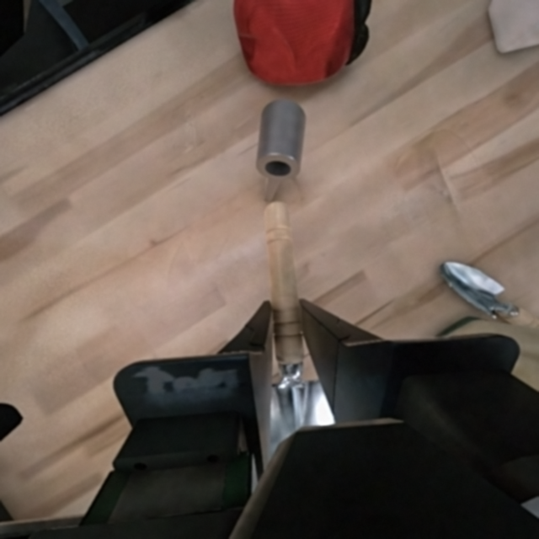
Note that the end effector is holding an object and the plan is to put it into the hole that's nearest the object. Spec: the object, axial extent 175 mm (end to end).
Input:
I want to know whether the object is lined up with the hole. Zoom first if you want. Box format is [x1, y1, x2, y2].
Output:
[190, 100, 390, 300]
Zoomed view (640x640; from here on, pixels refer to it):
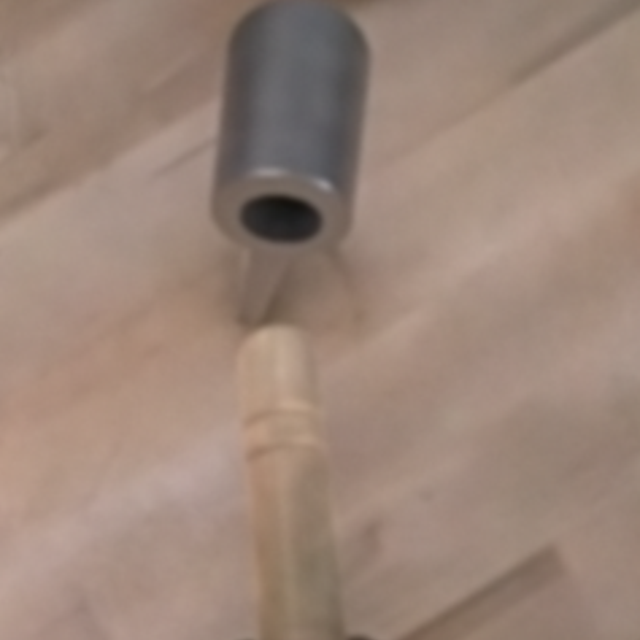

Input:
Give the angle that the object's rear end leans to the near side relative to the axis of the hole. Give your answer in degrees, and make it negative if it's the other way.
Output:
12.5

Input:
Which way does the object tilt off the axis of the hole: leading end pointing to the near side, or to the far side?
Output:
Far side

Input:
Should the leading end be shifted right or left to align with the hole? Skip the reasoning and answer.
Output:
Left

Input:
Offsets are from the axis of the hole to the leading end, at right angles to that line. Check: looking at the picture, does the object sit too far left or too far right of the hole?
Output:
Too far right

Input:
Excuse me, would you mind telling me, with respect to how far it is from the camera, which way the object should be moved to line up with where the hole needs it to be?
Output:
Nearer the camera

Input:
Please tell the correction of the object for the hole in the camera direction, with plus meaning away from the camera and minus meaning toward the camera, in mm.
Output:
-2.0 mm

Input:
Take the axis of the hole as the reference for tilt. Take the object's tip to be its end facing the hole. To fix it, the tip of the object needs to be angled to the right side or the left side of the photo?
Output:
It needs to be angled to the right side.

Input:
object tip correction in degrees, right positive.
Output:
10.1
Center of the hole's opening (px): (280, 220)
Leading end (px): (275, 340)
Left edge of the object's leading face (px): (241, 341)
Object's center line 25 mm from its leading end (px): (285, 451)
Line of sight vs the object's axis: 58.8 degrees
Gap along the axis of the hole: 24.0 mm
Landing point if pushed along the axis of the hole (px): (288, 227)
